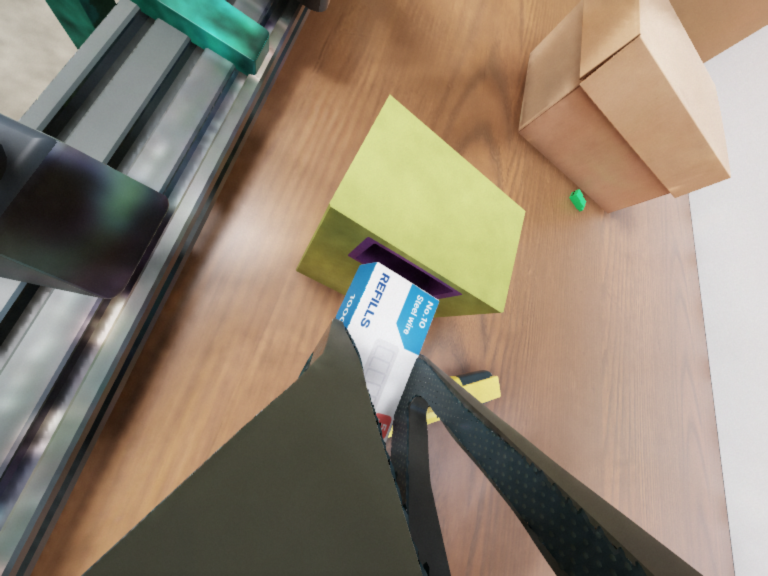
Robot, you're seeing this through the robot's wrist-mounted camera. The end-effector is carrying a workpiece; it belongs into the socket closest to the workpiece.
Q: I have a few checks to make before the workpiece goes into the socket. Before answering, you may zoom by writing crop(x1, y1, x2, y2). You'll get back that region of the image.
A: crop(290, 180, 520, 410)
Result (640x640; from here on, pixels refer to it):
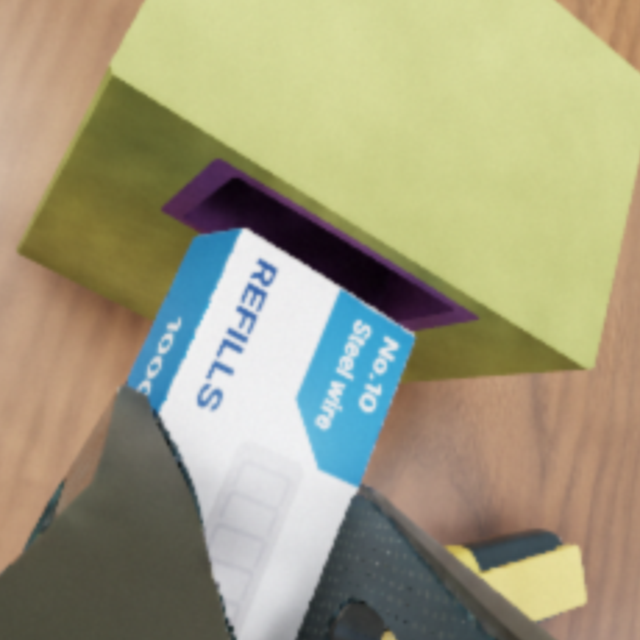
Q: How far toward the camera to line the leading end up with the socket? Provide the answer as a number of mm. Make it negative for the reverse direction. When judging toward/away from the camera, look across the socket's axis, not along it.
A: -0.3
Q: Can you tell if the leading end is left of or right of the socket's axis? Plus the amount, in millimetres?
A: right, 0.1 mm
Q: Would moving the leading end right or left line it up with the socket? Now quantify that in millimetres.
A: left, 0.1 mm
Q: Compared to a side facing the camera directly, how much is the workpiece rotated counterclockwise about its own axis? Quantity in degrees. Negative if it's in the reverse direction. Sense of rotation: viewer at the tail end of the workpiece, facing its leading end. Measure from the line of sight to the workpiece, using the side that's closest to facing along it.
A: -31
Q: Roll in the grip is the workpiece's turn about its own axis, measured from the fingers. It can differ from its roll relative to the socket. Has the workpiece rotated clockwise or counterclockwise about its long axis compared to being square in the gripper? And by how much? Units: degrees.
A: clockwise, 9°
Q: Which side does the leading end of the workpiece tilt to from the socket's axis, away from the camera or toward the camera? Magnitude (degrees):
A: toward, 6°
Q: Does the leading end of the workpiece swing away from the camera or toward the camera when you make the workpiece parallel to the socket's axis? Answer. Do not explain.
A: away
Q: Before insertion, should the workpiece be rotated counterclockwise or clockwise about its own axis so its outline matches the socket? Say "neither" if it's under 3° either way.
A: counterclockwise
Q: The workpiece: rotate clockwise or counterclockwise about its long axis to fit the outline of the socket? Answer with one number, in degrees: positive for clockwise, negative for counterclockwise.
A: -8
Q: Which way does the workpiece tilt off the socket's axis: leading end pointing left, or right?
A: right
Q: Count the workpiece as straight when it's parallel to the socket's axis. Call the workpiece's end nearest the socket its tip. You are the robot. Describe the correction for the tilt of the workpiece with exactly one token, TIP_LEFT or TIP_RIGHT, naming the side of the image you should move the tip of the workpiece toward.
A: TIP_LEFT
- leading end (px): (307,285)
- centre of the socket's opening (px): (315,262)
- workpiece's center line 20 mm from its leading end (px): (248,424)
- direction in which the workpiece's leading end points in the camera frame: [0.39, -0.89, 0.22]
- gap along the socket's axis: 3.7 mm
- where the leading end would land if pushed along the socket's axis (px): (316,261)
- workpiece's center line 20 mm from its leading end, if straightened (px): (254,425)
